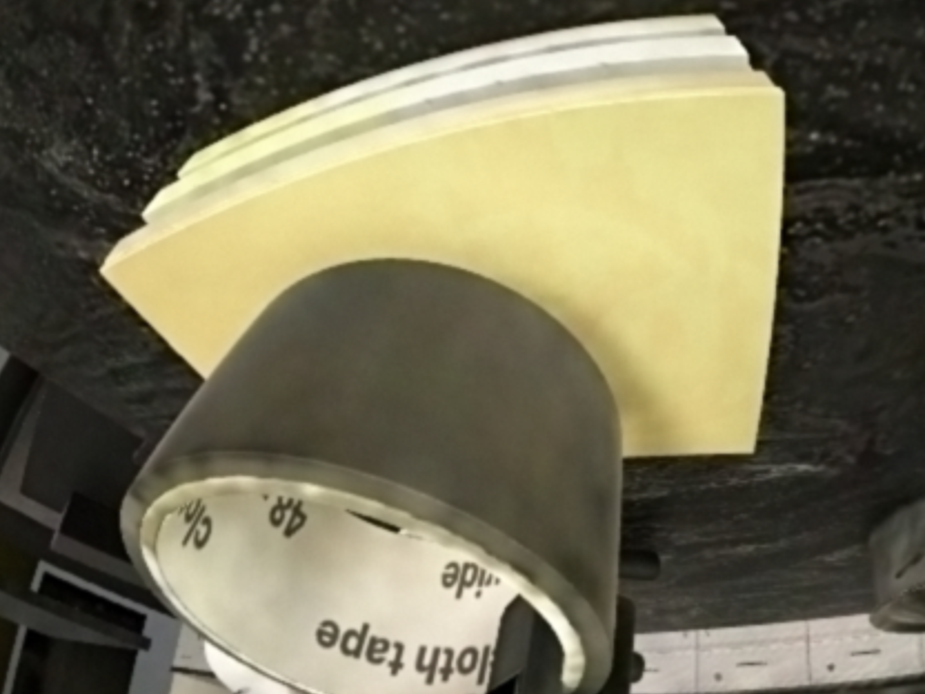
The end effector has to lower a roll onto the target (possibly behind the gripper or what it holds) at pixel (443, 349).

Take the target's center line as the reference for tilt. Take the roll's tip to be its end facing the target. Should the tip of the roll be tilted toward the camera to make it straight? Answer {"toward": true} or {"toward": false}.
{"toward": true}
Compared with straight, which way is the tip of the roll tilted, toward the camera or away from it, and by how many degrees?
Away from the camera, 13°
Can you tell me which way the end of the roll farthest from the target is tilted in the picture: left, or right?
Left
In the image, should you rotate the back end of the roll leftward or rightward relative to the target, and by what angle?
Rightward, 6°
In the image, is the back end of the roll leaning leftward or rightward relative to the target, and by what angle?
Leftward, 6°
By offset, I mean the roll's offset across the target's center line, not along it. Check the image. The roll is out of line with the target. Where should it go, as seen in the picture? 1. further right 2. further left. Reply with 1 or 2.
1
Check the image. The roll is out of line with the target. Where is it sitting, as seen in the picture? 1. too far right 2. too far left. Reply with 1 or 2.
2
